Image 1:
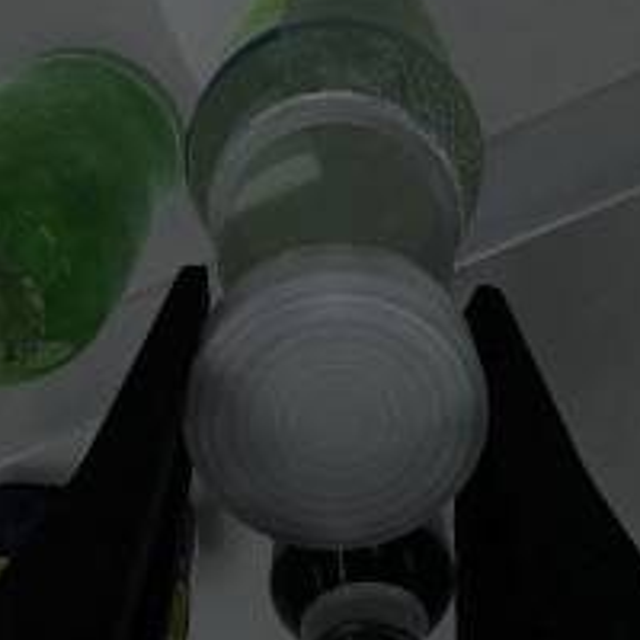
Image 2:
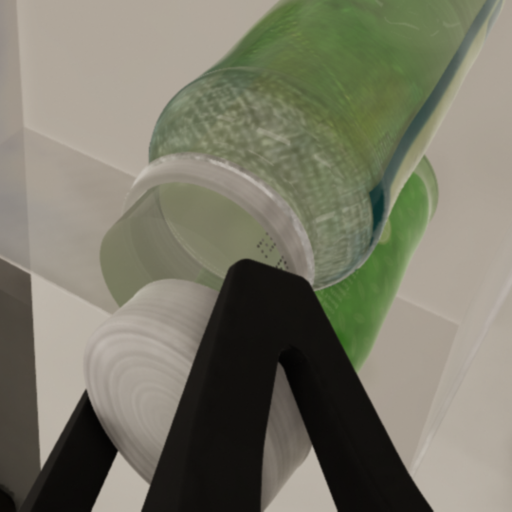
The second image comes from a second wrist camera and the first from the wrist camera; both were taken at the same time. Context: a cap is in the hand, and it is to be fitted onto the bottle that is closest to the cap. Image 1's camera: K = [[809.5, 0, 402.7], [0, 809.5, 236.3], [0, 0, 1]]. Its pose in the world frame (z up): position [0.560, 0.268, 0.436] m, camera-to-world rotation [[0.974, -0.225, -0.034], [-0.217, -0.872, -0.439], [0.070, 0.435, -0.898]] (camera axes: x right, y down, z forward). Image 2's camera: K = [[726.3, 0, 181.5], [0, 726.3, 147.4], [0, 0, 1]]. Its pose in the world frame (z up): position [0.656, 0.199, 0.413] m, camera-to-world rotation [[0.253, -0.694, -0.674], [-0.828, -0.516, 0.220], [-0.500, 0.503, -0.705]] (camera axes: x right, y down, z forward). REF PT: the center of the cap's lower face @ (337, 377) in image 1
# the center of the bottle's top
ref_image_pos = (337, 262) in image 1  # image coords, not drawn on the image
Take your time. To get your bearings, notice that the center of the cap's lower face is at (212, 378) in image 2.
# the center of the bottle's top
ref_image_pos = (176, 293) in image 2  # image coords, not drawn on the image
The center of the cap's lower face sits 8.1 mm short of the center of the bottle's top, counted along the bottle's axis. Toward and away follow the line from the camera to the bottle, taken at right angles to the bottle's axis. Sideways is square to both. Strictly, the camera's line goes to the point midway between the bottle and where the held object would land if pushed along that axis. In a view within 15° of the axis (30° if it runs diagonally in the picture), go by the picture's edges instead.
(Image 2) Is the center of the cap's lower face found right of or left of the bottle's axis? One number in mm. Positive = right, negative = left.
14.1

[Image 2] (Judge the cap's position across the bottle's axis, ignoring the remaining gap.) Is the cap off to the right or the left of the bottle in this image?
The right

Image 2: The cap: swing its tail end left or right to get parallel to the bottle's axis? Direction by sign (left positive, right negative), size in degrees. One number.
-9

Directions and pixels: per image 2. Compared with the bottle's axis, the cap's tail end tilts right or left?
left

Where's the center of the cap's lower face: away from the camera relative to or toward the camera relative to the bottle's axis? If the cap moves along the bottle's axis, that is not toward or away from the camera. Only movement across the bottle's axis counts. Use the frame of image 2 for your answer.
away

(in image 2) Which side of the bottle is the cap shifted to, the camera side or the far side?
The far side, 2.4 mm.

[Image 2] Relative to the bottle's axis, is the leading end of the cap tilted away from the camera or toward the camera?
away

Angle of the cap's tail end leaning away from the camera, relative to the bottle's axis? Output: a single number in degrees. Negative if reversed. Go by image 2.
-2
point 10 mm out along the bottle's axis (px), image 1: (337, 297)
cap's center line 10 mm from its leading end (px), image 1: (338, 412)
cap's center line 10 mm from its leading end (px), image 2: (178, 414)
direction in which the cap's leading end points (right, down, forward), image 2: [0.61, -0.38, 0.70]
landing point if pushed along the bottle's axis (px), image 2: (233, 346)
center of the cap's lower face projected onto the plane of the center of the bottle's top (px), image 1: (337, 346)

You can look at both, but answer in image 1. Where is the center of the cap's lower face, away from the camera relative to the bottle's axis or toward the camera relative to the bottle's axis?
away
